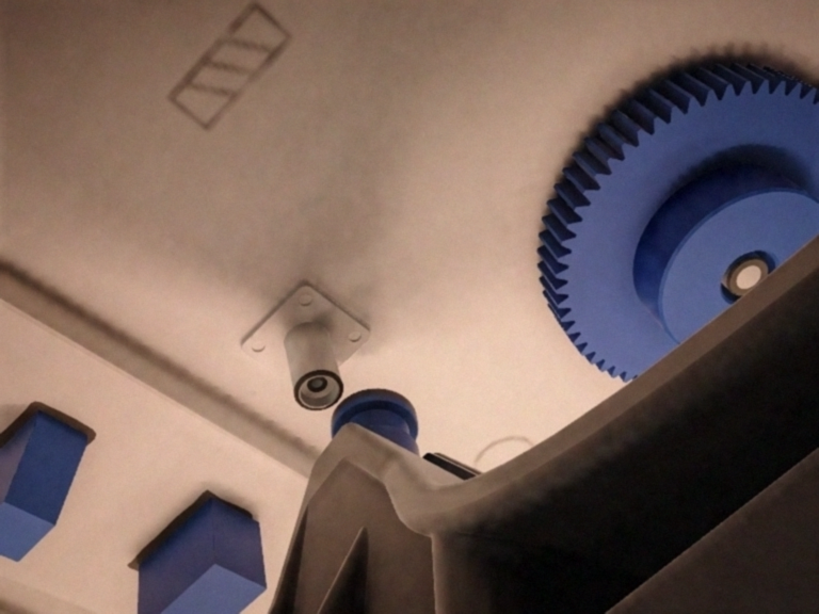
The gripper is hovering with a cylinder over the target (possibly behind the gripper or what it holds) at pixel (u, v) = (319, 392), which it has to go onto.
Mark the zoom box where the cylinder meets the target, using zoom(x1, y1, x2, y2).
zoom(200, 300, 480, 580)
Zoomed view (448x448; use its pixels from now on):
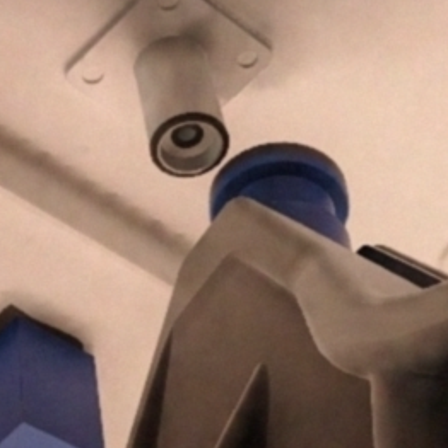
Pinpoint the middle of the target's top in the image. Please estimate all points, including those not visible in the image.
x=190, y=148
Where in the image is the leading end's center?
x=278, y=194
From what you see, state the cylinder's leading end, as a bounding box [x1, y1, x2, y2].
[208, 138, 346, 246]
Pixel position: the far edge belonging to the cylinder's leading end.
x=290, y=244
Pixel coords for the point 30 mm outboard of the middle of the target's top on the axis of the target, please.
x=240, y=357
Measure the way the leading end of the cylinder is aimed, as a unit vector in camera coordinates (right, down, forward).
[-0.11, -0.53, 0.84]
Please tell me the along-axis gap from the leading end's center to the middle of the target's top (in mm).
2.8 mm
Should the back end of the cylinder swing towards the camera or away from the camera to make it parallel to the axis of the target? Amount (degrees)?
Away, 1.5 degrees
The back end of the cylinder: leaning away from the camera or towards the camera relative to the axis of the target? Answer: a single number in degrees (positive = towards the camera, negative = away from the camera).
1.5
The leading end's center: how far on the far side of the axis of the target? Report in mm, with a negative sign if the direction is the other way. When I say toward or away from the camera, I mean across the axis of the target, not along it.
7.0
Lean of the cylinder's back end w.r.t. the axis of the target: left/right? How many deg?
Left, 7.0 degrees
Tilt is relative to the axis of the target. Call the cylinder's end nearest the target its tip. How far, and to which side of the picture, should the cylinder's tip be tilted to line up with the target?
7.0° to the left
